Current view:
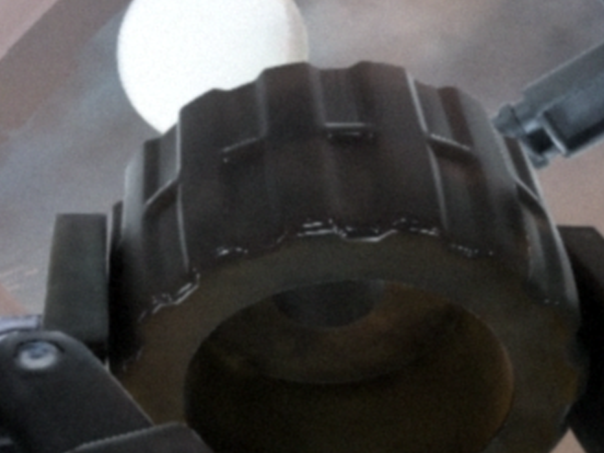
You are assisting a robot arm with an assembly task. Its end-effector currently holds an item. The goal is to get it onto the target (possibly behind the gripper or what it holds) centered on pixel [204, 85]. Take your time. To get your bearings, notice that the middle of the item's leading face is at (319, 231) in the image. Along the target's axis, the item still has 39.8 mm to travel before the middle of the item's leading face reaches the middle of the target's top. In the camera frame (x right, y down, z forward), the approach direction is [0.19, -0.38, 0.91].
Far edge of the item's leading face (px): (292, 374)
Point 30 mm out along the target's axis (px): (188, 151)
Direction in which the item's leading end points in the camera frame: [0.08, -0.58, 0.81]
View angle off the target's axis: 21 degrees
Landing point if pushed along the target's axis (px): (317, 128)
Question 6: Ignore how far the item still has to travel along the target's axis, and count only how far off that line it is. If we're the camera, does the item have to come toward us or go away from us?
toward us
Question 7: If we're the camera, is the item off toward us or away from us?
away from us
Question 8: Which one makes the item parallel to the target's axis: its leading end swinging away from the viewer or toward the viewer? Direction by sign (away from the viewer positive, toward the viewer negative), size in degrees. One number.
13
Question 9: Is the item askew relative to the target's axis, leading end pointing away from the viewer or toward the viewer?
Toward
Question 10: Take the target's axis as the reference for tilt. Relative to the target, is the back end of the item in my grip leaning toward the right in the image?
Yes
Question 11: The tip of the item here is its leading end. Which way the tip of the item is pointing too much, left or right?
It points too much to the left.
